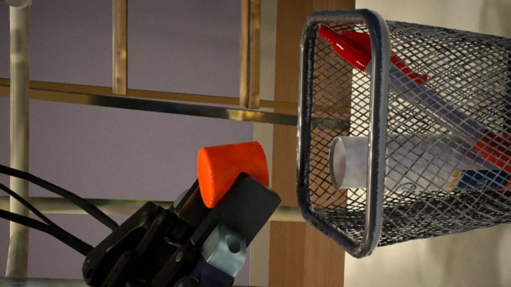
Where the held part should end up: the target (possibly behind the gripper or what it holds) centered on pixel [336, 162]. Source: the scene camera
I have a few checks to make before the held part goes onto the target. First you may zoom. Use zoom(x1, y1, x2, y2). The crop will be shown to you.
zoom(180, 20, 420, 260)
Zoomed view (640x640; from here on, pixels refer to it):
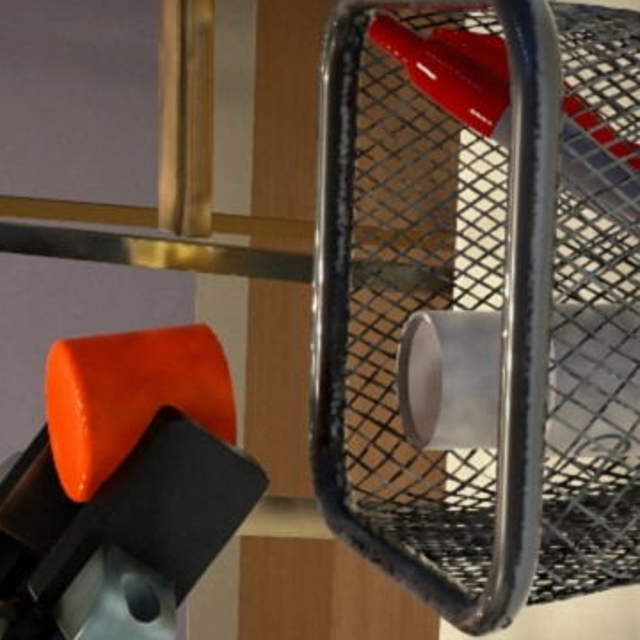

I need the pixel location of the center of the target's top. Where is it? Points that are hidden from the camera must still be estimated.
(418, 380)

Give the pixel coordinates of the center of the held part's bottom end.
(211, 404)

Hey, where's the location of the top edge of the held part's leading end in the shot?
(202, 323)

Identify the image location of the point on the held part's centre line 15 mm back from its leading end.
(124, 414)

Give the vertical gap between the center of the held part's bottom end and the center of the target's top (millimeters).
36.0

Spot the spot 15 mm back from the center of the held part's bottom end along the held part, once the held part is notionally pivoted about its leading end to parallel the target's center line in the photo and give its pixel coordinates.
(123, 404)

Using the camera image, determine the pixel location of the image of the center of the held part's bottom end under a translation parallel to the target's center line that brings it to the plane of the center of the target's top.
(417, 402)

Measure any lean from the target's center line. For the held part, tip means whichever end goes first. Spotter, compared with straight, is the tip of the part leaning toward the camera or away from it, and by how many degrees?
Away from the camera, 2.3°

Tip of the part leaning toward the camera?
No

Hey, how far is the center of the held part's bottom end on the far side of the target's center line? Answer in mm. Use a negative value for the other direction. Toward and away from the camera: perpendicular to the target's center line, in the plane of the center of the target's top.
0.7

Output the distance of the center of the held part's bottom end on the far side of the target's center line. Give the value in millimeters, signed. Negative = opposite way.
0.7
